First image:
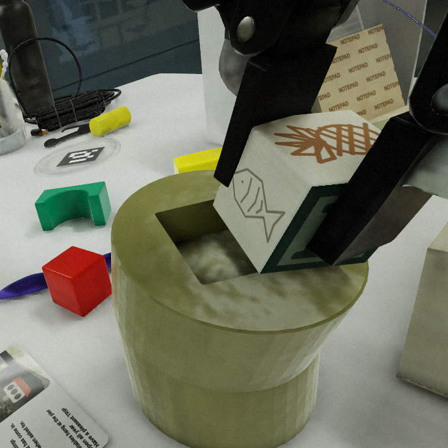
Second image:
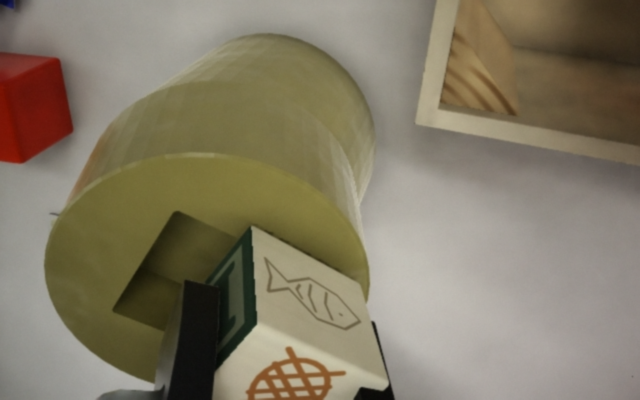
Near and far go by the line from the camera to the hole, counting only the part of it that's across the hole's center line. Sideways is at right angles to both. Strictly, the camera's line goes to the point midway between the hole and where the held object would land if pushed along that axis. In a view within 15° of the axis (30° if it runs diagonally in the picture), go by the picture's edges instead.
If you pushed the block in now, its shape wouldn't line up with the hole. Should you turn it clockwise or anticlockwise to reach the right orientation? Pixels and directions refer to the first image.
Turn it anticlockwise.
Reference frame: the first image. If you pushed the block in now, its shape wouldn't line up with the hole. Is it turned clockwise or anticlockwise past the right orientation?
It's turned clockwise past it.
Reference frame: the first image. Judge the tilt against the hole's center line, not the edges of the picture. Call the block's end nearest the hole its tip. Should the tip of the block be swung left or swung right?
It should be swung right.
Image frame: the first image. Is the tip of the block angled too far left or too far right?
Too far left
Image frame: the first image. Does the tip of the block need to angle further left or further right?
Further right
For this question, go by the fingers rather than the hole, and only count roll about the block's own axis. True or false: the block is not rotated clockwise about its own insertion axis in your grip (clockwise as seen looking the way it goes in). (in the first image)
False
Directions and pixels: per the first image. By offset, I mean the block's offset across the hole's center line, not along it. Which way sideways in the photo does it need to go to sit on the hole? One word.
left
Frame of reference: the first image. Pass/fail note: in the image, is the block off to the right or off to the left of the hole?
Off to the right
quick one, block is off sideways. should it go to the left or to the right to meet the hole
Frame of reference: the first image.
to the left
